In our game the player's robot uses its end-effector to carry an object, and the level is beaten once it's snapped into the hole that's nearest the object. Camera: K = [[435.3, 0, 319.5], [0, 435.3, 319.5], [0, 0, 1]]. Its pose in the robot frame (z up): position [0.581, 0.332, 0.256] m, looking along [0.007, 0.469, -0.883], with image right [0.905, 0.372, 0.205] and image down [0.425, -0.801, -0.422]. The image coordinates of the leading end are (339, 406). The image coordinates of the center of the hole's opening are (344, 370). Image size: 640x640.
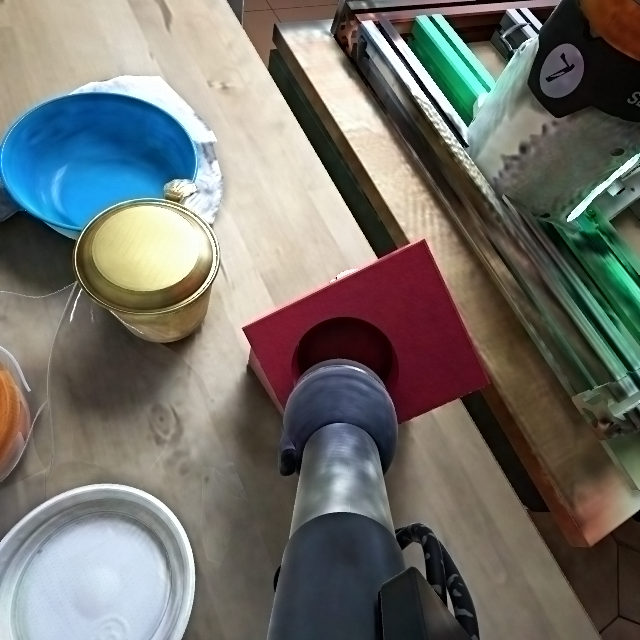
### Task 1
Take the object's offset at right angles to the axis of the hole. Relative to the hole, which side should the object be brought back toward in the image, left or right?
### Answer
Right
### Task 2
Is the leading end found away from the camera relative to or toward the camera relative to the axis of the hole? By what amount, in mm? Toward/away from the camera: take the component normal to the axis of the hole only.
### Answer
away, 13 mm
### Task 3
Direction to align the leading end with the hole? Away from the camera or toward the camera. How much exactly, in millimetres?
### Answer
toward, 13 mm
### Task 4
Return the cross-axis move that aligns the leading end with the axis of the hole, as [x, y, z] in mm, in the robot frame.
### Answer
[-3.9, 10.5, 7.7]
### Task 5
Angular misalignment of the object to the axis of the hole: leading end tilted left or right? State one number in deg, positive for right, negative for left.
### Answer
-1
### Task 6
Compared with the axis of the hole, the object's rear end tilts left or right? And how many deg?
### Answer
right, 1 deg
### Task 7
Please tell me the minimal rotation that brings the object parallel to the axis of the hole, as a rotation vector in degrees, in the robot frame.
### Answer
[-2, -1, -1]
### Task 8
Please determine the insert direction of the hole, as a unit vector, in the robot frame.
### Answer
[0.00, 0.59, -0.81]
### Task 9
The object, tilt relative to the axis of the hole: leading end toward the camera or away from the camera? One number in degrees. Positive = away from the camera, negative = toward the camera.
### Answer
-2
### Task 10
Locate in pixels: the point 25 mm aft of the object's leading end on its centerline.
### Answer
(340, 431)
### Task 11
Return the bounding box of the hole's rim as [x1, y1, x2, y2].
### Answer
[291, 316, 398, 420]
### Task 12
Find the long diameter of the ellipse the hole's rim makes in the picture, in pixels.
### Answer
108 px
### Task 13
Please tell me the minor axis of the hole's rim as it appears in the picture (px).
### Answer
103 px
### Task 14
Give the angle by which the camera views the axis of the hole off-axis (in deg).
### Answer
14 deg
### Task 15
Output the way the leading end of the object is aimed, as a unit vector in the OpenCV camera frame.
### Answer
[0.04, -0.17, 0.98]
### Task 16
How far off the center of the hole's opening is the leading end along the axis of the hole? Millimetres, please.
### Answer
Hard to tell when looking along the axis: probably 3 to 24 mm. A side view would settle it.
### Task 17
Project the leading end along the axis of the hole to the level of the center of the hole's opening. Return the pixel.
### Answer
(340, 399)
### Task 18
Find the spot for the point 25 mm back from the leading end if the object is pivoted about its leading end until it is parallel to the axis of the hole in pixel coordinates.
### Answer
(339, 428)
